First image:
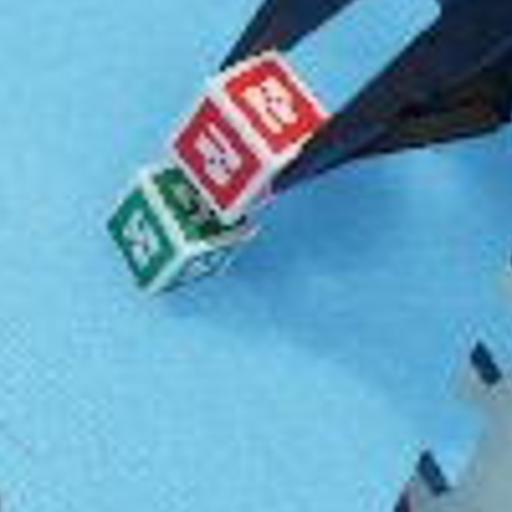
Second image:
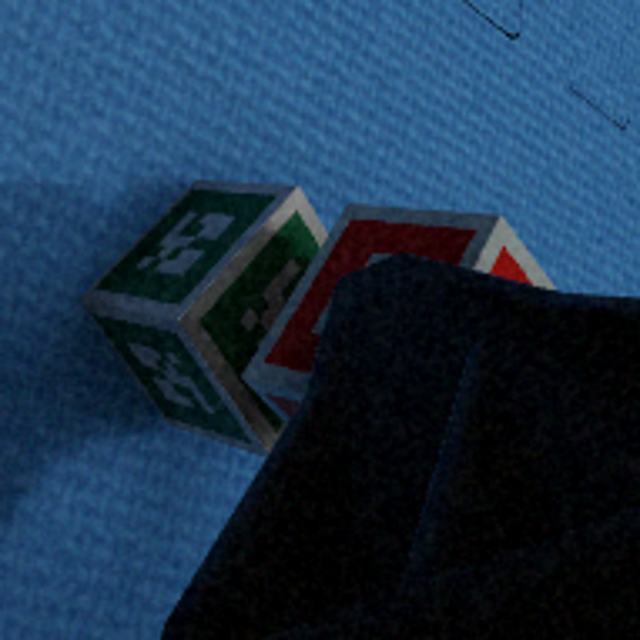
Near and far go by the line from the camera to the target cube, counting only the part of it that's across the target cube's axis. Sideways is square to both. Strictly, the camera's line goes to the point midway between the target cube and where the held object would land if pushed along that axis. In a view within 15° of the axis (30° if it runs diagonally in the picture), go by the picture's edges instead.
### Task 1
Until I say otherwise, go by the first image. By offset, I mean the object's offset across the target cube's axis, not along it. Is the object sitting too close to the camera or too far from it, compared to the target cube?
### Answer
Too far
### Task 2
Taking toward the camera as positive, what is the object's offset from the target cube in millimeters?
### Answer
-2 mm
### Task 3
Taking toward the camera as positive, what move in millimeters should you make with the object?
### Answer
2 mm
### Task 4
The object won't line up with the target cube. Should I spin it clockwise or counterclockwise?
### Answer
Spin it 9° clockwise.
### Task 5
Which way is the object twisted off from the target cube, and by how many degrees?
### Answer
Counterclockwise, 9°
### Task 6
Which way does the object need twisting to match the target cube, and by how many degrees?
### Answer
Clockwise, 9°
